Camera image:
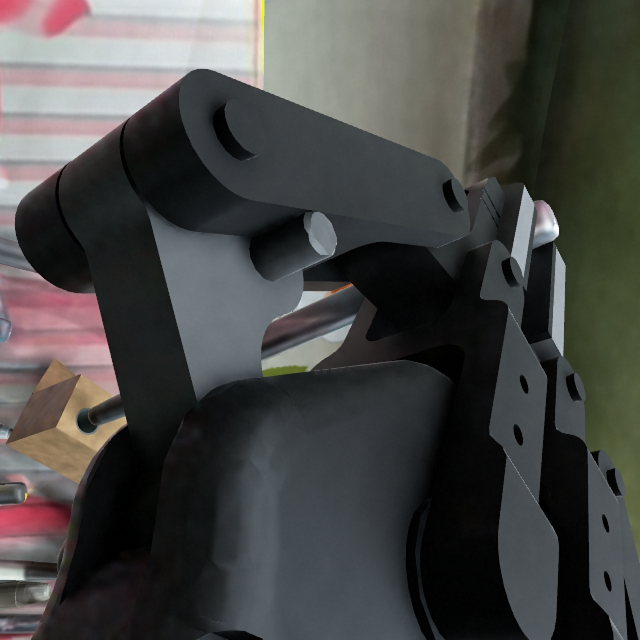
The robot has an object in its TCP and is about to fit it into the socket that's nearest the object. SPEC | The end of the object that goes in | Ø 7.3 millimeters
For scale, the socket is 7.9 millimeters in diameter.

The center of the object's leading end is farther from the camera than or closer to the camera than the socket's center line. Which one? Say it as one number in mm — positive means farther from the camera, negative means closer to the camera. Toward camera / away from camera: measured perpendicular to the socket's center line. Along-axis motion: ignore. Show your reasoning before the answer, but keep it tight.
Leading end at (94, 417), socket at (87, 421)
Gap along the axis ≈ 5.6 mm
Pushed straight in, it lands at (85, 420)
Its miss has a component of 2.4 px closer to the camera
Scale that way ≈ 2.62 px/mm
Offset = 2.4 / 2.62 = 0.9 mm
=> -0.9

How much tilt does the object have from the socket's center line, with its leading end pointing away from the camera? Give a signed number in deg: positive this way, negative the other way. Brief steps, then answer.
Leading end at (94, 417)
50 mm back along its center line: (203, 369)
If it were straight, that would be at (196, 383)
The difference has a component of 12.5 px farther from the camera
At about 2.5 px/mm, that's 12.5 / 2.5 = 5.0 mm
Its tail end leans asin(5.0 / 50) = 6° that way, so its leading end points closer to the camera
=> -6

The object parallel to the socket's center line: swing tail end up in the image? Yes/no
No

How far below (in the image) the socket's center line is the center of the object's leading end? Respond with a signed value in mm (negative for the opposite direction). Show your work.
Leading end at (94, 417), socket at (87, 421)
Gap along the axis ≈ 5.6 mm
Pushed straight in, it lands at (85, 420)
Its miss has a component of 1.6 px up in the image
Scale that way ≈ 2.97 px/mm
Offset = 1.6 / 2.97 = 0.5 mm
=> -0.5
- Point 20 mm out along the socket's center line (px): (123, 409)
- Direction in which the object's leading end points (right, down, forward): [-0.81, 0.35, 0.47]
